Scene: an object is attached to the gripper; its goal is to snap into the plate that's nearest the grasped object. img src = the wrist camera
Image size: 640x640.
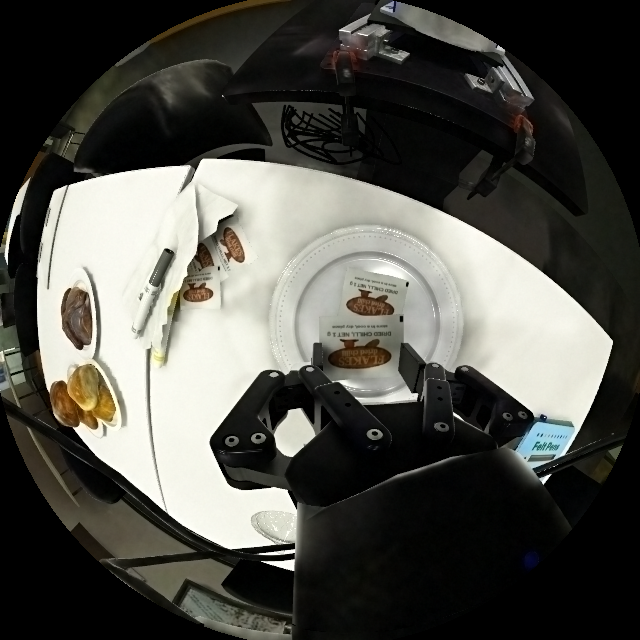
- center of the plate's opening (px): [370, 328]
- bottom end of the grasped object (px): [362, 347]
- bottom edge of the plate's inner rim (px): [365, 415]
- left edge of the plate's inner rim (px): [274, 327]
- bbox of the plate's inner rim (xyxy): [275, 231, 458, 414]
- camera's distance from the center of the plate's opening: 20.5 cm
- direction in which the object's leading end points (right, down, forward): [-0.01, -0.05, 1.00]
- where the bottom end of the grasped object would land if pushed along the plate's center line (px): [359, 337]

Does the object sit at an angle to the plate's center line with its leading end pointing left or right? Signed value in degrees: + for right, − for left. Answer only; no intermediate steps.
-7

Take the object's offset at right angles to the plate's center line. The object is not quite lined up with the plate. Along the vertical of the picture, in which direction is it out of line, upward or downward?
Downward
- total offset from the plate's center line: 12.6 mm
